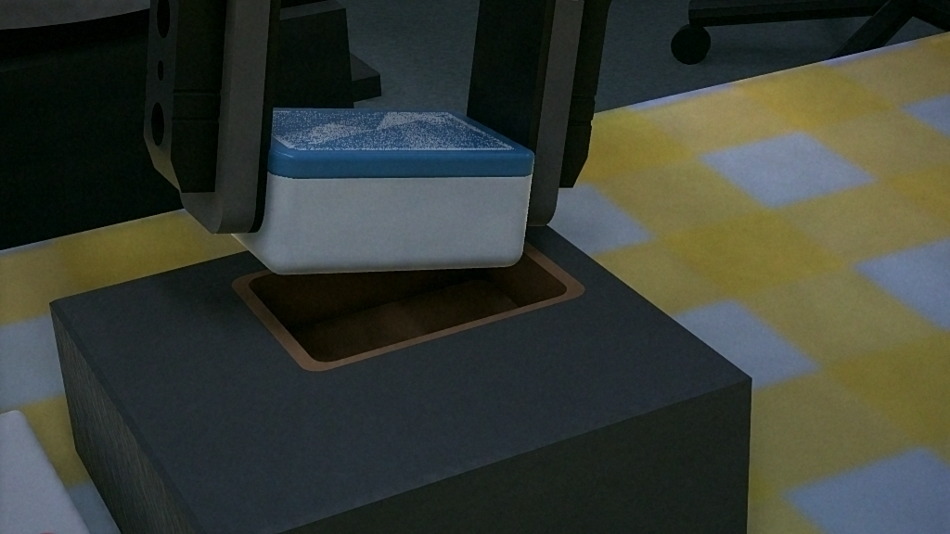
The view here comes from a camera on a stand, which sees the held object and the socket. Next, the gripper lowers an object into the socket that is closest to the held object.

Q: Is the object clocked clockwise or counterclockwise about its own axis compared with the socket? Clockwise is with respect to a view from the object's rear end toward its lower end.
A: clockwise
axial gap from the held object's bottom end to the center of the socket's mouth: 6.1 mm
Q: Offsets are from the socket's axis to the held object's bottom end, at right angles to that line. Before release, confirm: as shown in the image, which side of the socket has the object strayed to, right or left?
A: Left
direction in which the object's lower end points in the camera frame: [-0.11, 0.95, 0.29]
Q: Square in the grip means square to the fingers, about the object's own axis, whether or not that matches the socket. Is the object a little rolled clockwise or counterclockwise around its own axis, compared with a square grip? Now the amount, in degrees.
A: clockwise, 0.4 degrees
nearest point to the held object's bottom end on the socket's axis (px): (403, 252)
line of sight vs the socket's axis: 62.4 degrees
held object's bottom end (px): (364, 245)
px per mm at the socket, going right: 6.3
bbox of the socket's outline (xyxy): [243, 218, 573, 365]
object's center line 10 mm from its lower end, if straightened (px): (359, 188)
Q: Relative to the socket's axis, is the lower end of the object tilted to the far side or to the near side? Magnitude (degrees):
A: near side, 9.8 degrees
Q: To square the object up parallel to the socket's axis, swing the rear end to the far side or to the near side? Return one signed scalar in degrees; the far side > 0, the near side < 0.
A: -9.8
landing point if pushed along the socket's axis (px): (367, 279)
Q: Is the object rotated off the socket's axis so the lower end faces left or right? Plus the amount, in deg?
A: left, 9.6 degrees
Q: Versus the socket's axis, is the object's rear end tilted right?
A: yes
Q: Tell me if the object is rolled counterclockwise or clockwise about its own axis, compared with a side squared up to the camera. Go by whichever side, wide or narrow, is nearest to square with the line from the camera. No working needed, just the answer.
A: counterclockwise
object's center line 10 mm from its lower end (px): (370, 184)
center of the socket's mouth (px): (406, 286)
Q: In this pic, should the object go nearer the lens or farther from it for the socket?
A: Nearer
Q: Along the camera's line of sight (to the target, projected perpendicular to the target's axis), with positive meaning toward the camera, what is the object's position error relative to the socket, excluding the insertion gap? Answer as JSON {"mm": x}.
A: {"mm": -3.5}
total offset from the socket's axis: 7.0 mm
